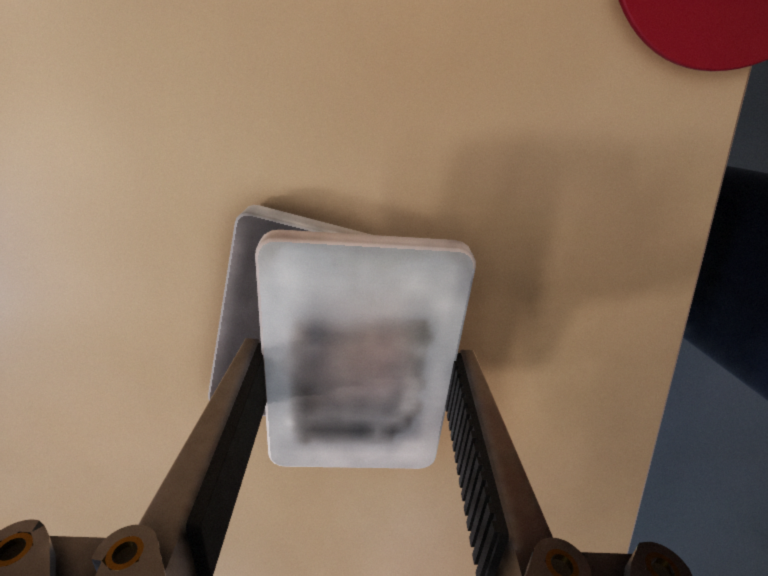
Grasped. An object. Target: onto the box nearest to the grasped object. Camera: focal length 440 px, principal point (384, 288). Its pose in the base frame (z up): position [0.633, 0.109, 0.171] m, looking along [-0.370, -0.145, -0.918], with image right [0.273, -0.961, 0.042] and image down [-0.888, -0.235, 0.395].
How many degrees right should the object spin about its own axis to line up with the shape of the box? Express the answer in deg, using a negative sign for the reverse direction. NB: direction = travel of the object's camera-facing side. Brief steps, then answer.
Across its leading end, its midline runs from (268, 354) to (447, 360)
Matched to the box, that would run from (269, 339) to (443, 374)
So it's rolled about 11° left
=> 11

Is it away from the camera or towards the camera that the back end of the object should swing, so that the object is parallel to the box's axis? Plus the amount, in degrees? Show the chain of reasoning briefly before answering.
If it were straight, the object would be seen about 32° from end-on
It's seen about 39° from end-on
Its back end leans 39 - 32 = 7° away from the camera, so its leading end points towards the camera
=> towards, 7 degrees

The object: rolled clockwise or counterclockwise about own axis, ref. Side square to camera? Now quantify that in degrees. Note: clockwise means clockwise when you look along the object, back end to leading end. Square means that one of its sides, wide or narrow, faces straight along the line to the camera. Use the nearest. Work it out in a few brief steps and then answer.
Across its leading end, its midline runs from (268, 354) to (447, 360)
Square to the camera, that would run from (268, 358) to (448, 356)
So it's rolled about 3° clockwise
=> clockwise, 3 degrees

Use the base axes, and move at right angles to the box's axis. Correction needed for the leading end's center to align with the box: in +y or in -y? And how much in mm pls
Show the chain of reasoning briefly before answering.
Move right ≈ -23.7 mm, along [0.09, -1.00, 0.00]
Move away from the camera ≈ 8.3 mm, along [-1.00, -0.09, 0.00]
y: -23.7 × -1.0 + 8.3 × -0.09 = 23.0 mm
=> +y, 23.0 mm

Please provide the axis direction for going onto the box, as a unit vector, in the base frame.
[0.00, 0.00, -1.00]

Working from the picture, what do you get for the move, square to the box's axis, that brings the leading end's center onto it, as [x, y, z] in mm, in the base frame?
[-10.5, 22.8, 0.0]

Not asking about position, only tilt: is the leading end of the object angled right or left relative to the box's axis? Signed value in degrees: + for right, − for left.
-2

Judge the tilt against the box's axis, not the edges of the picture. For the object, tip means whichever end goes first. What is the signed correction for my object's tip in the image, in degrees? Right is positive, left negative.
2°

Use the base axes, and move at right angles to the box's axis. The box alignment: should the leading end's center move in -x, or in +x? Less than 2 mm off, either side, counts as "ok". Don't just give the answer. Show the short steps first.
Move right ≈ -23.7 mm, along [0.09, -1.00, 0.00]
Move away from the camera ≈ 8.3 mm, along [-1.00, -0.09, 0.00]
x: -23.7 × 0.09 + 8.3 × -1.0 = -10.4 mm
=> -x

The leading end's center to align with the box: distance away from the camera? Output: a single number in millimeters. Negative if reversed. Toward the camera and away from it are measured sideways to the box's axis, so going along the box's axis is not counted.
8.3
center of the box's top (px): (297, 334)
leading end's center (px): (359, 357)
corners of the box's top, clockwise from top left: (235, 207), (403, 251), (346, 433), (204, 406)
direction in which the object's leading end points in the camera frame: [-0.05, -0.50, 0.87]

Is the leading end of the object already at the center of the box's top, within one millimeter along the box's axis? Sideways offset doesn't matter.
no
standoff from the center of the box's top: 24.3 mm
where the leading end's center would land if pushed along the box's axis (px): (360, 324)
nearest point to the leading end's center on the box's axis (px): (287, 368)
